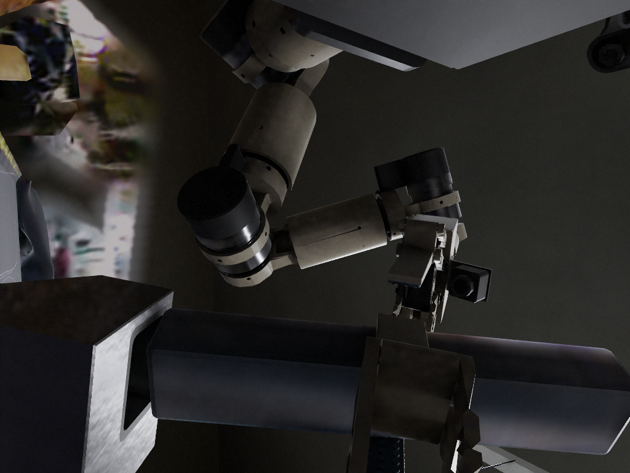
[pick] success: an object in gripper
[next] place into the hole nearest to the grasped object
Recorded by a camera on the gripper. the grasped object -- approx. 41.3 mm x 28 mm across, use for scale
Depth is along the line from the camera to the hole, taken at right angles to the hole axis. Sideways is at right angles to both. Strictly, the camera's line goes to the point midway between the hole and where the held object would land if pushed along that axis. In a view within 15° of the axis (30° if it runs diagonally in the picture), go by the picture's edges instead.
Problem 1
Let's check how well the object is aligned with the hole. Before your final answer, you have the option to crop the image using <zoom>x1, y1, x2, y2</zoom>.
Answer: <zoom>40, 123, 390, 473</zoom>
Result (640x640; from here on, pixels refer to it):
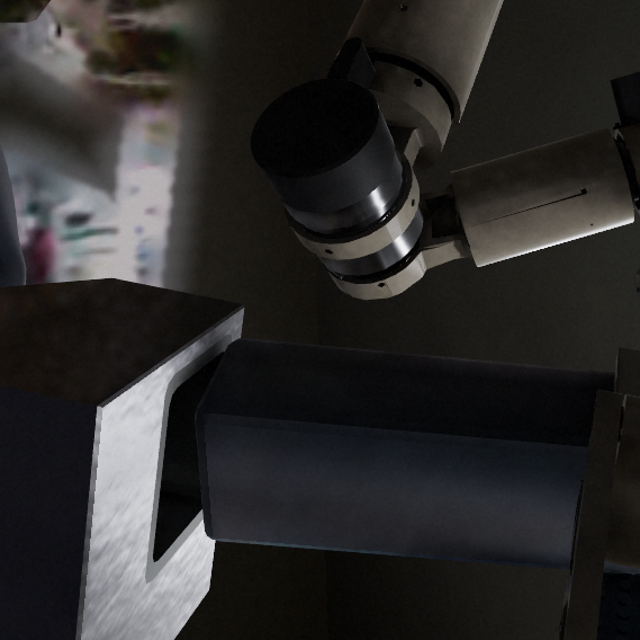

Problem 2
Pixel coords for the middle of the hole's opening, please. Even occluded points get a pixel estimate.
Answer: (191, 452)

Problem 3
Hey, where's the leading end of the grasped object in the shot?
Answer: (214, 436)

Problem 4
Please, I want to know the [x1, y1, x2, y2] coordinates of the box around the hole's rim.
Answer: [151, 347, 227, 568]

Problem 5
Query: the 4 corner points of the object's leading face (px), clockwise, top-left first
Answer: (228, 335), (235, 455), (201, 540), (189, 412)

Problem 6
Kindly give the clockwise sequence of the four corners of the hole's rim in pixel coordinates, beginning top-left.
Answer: (170, 392), (227, 347), (208, 501), (151, 568)

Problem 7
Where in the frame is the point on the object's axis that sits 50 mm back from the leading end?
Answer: (424, 455)

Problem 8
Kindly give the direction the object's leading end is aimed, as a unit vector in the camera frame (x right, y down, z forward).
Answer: [-0.99, -0.10, -0.05]

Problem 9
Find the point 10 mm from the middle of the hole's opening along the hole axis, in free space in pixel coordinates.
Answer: (232, 460)

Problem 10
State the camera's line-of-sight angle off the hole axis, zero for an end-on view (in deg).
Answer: 70 degrees

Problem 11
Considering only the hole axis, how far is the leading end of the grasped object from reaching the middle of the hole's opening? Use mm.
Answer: 3.8 mm

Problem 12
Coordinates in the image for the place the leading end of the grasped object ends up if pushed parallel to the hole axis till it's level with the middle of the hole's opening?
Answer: (199, 433)

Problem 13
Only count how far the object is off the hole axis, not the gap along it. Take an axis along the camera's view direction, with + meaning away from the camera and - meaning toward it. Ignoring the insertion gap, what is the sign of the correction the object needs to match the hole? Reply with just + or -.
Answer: -

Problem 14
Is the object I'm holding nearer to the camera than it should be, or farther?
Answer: It's farther than it should be.

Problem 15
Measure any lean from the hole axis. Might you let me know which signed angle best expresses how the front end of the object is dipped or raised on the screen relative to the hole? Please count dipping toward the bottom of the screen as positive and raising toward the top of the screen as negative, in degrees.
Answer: +7°

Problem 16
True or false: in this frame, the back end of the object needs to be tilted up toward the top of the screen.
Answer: False

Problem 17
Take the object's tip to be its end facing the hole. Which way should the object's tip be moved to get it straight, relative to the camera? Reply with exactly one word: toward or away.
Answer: away

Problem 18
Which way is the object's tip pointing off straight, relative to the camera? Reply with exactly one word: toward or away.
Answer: toward

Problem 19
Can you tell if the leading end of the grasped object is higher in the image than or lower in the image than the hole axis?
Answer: Higher

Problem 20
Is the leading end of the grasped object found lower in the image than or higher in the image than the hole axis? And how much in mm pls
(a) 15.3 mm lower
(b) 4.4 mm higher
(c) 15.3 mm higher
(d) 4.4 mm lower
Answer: b

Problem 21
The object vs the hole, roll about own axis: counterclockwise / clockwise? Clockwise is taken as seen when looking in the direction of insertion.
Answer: Counterclockwise
